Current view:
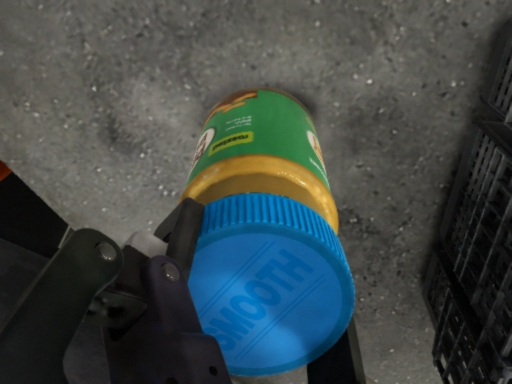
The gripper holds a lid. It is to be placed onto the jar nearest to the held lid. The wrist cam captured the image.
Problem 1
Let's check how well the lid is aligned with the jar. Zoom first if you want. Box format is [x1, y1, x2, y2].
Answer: [140, 124, 400, 384]
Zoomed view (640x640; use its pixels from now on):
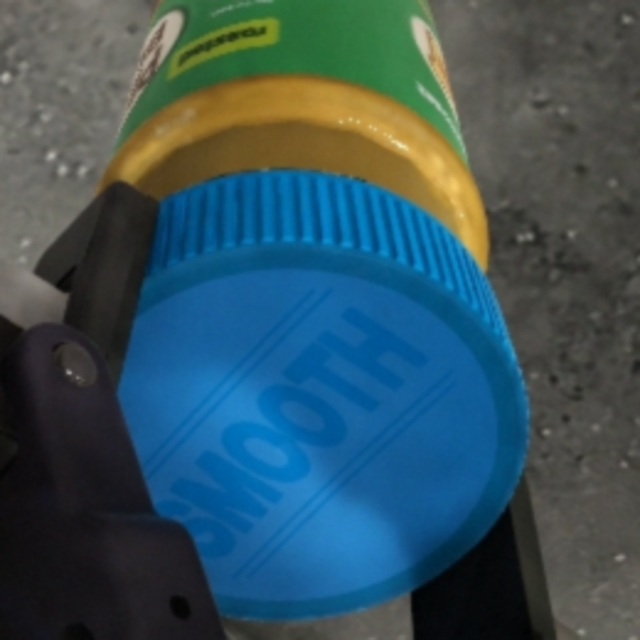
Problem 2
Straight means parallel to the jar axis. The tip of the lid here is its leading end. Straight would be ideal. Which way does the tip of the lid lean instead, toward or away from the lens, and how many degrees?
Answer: Away from the lens, 3°
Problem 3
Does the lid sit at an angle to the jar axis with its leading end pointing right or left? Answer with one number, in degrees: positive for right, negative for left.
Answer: -2
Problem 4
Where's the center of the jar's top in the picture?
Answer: (285, 337)
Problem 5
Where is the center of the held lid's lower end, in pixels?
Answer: (282, 364)
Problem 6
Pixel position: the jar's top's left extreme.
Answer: (85, 331)
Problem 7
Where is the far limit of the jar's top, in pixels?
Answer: (281, 481)
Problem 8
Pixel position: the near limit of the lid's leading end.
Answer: (286, 168)
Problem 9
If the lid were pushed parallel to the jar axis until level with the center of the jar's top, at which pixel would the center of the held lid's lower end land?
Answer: (283, 336)
